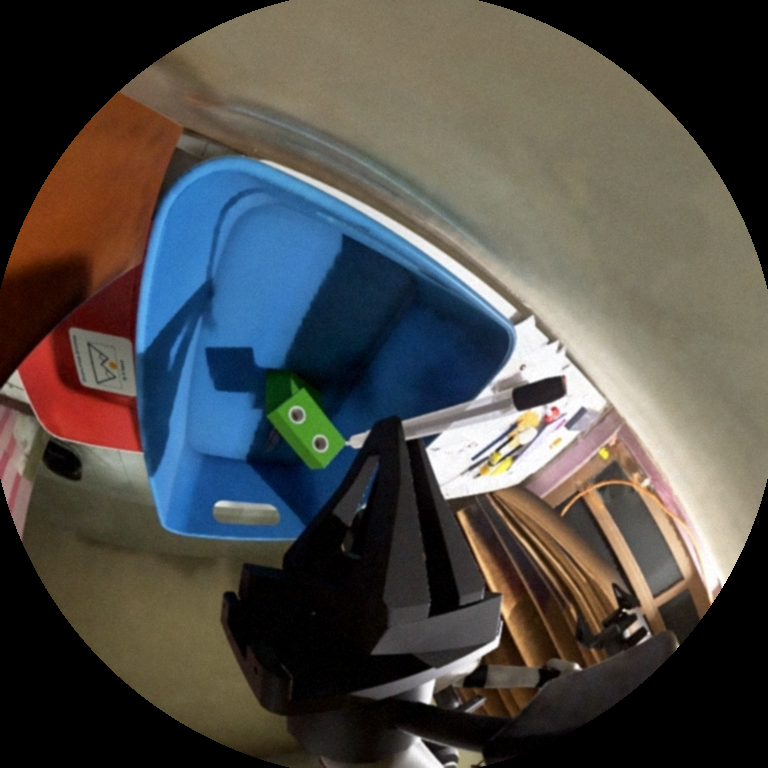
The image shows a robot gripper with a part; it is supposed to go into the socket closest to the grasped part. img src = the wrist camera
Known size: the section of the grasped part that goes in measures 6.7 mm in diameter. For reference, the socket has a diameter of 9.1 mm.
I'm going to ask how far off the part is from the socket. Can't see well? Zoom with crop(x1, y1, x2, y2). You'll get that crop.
crop(290, 400, 390, 500)
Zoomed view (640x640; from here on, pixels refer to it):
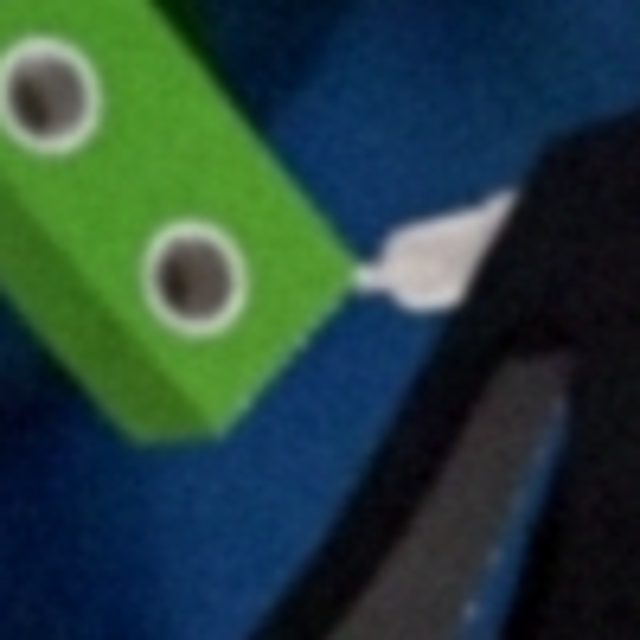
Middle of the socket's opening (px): [194, 278]
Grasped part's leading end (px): [361, 280]
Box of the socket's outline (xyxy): [154, 233, 234, 322]
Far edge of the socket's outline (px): [233, 269]
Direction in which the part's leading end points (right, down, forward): [-0.63, 0.29, 0.72]
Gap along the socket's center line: 27.6 mm
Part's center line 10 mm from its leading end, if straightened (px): [426, 264]
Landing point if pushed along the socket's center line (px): [213, 313]

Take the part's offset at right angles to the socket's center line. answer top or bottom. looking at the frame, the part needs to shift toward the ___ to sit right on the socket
top

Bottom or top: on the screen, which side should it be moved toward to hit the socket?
top

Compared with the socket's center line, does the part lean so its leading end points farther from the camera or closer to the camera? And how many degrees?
1° farther
